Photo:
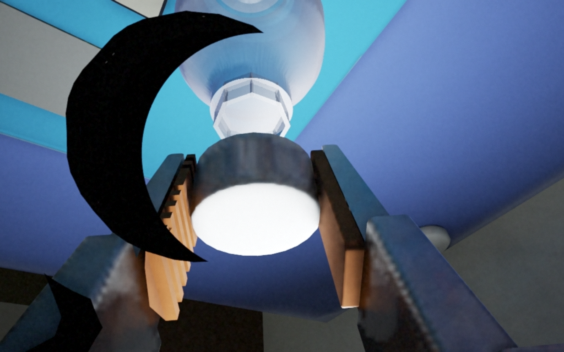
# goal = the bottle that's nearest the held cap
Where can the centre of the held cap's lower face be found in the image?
(255, 173)
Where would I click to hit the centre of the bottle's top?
(252, 126)
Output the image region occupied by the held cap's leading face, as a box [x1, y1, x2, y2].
[195, 129, 312, 207]
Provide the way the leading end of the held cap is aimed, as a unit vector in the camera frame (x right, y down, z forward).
[-0.08, -0.75, 0.65]
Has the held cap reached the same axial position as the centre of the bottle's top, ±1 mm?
no
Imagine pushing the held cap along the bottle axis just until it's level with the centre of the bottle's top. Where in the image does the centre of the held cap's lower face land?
(253, 112)
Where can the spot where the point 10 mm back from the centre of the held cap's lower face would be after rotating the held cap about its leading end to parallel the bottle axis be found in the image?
(255, 203)
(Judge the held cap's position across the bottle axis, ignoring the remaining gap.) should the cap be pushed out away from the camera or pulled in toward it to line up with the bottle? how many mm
pushed out away from the camera, 5 mm
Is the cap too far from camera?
No
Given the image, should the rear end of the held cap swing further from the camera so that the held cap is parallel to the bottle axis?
no
